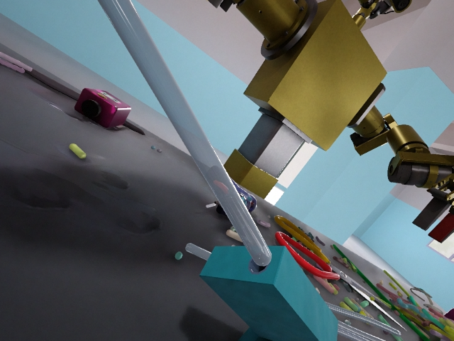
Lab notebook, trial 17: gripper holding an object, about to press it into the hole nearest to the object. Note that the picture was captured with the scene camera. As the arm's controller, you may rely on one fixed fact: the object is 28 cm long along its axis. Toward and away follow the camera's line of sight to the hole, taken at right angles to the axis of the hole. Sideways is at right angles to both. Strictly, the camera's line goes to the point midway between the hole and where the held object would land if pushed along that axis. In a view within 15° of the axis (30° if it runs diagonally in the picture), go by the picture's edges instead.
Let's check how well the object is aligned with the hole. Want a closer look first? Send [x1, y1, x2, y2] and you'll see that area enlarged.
[200, 190, 310, 300]
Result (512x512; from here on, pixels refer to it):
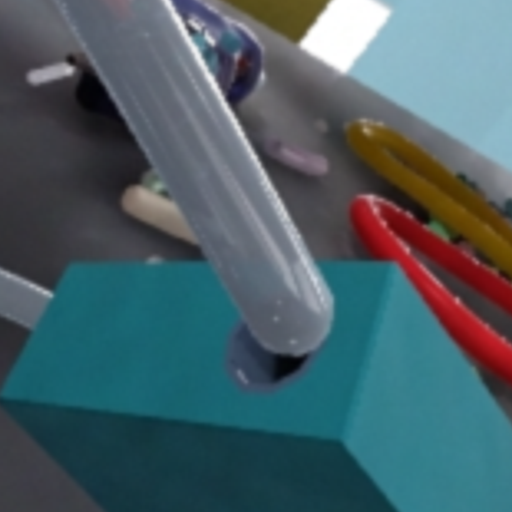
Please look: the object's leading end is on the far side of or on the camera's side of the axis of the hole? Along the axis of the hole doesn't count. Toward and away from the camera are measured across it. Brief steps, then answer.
Leading end at (304, 336), hole at (274, 338)
Gap along the axis ≈ 0.7 mm
Pushed straight in, it lands at (309, 341)
Its miss has a component of 25.0 px towards the camera
Scale that way ≈ 9.37 px/mm
Offset = 25.0 / 9.37 = 2.7 mm
Final answer: Camera's side
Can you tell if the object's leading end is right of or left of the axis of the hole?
Right
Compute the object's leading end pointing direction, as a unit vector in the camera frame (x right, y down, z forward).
[0.46, 0.83, 0.31]
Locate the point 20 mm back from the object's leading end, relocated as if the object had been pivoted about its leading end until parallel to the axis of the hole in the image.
(168, 163)
